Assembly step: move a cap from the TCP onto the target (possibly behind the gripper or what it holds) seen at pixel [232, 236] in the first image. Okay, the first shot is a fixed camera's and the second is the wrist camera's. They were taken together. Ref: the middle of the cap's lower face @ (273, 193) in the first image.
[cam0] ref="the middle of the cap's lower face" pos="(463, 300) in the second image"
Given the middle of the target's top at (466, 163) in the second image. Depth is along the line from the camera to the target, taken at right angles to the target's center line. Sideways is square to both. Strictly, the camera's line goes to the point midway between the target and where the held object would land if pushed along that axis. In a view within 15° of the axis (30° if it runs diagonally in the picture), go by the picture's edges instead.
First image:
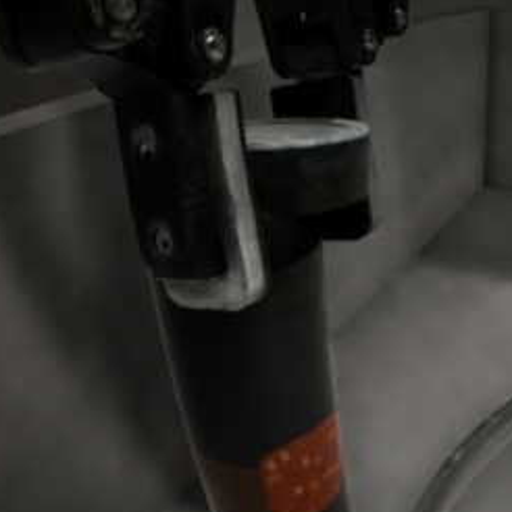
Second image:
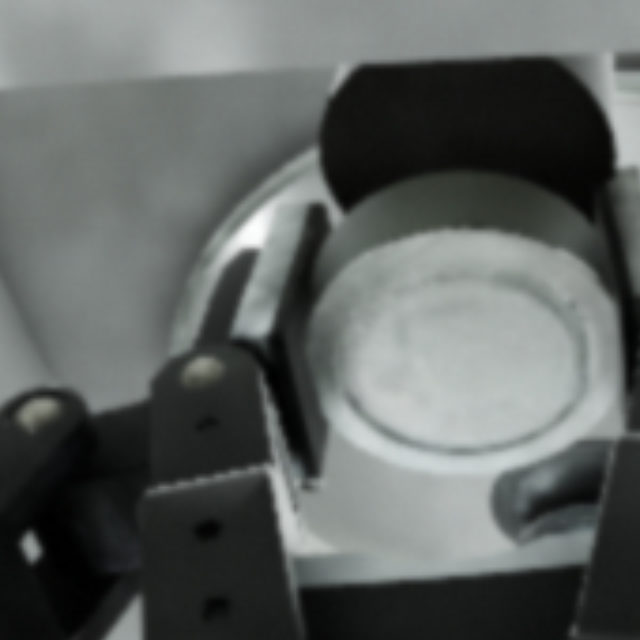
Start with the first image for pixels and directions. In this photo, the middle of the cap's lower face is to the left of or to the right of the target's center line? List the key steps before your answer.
Leading end at (273, 193), target at (232, 236)
Gap along the axis ≈ 12.7 mm
Pushed straight on, it lands at (278, 249)
Its miss has a component of 43.8 px right
Scale that way ≈ 4.57 px/mm
Offset = 43.8 / 4.57 = 9.6 mm
Answer: Right
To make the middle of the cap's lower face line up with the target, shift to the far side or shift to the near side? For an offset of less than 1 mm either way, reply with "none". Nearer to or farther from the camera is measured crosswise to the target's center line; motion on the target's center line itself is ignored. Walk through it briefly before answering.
The first image: leading end at (273, 193), target at (232, 236)
The second image: leading end at (463, 300), target at (466, 163)
Let g be the gap along the axis, d the offset away from the first image's camera, and s the offset to the right in the first image
s ≈ 9.6 mm
In the first image it looks 7.9 mm out along the axis: 0.92 g + 0.4 d - 0.01 s = 7.9
In the second image it looks 17.9 mm out along the axis: 0.6 g - 0.63 d + 0.49 s = 17.9
Solving: g = 12.6 mm, d = -9.0 mm
Answer: Far side
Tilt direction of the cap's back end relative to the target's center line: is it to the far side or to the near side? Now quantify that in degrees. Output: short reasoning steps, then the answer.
Leading end at (273, 193)
10 mm back along its center line: (270, 144)
If it were straight, that would be at (269, 145)
The difference has a component of 1.9 px to the far side
At about 1.41 px/mm, that's 1.9 / 1.41 = 1.3 mm
Its back end leans asin(1.3 / 10) = 7° that way, so its leading end points to the near side
Answer: Far side, 7°
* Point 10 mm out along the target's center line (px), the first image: (227, 194)
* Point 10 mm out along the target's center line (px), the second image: (459, 210)
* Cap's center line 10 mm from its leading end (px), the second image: (464, 350)
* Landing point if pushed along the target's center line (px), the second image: (471, 237)
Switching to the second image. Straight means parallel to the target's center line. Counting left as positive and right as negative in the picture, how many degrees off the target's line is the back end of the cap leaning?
-6°
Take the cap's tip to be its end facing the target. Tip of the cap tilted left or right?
Left
